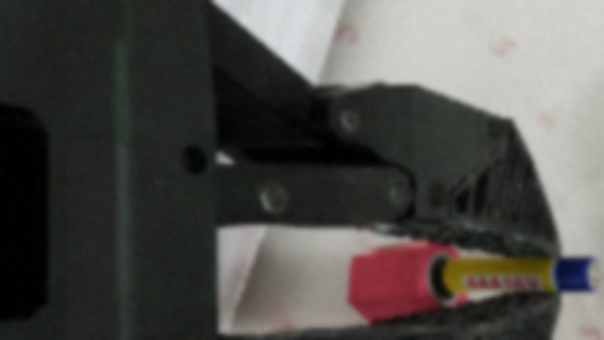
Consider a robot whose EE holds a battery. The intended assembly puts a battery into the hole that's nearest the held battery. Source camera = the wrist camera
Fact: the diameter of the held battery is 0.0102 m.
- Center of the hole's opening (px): [444, 278]
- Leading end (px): [453, 275]
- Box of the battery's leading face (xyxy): [441, 257, 464, 293]
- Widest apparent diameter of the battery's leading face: 36 px
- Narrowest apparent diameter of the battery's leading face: 23 px
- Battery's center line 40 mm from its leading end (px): [582, 274]
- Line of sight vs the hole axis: 55 deg
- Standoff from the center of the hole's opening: 3.9 mm
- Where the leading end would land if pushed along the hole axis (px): [440, 276]
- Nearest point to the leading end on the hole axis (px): [456, 276]
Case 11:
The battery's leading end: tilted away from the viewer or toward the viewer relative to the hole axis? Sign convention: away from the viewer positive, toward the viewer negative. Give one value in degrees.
2
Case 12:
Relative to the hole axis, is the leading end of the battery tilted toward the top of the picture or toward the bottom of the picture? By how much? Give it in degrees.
Up, 6 deg
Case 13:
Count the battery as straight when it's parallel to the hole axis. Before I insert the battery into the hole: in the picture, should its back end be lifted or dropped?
Lifted
